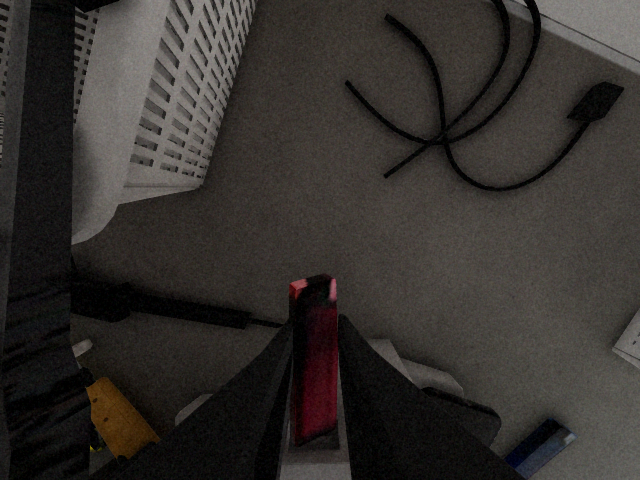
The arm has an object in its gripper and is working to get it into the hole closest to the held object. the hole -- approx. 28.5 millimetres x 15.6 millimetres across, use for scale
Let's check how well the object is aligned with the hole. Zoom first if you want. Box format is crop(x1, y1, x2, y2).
crop(200, 280, 400, 480)
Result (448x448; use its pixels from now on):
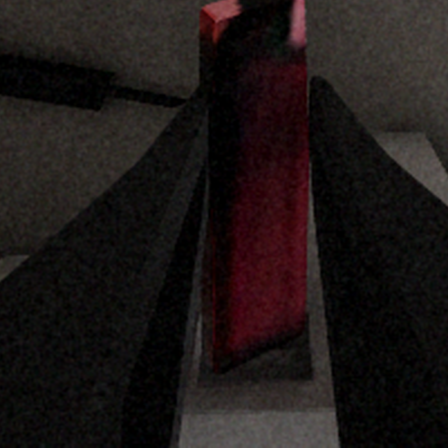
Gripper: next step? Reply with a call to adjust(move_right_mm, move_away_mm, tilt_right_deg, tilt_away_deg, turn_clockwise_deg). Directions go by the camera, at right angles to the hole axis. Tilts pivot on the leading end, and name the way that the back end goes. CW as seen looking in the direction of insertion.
adjust(0.2, 2.0, 0, 0, 25)
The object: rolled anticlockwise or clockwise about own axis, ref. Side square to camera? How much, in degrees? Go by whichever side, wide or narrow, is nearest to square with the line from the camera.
Anticlockwise, 22 degrees
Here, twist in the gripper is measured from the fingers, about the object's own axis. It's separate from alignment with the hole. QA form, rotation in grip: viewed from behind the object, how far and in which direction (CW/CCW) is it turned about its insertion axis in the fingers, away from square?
24° CCW
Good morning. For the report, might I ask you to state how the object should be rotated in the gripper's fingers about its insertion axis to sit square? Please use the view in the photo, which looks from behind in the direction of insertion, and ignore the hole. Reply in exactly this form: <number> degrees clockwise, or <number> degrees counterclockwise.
24 degrees clockwise
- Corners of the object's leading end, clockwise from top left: (200, 337), (286, 298), (305, 335), (214, 381)
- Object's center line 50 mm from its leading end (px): (250, 139)
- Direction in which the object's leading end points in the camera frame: [0.01, 0.99, 0.14]
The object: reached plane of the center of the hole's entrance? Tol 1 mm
No
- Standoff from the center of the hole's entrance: 4.6 mm
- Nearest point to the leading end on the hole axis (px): (253, 328)
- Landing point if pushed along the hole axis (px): (253, 353)
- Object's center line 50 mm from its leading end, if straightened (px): (248, 139)
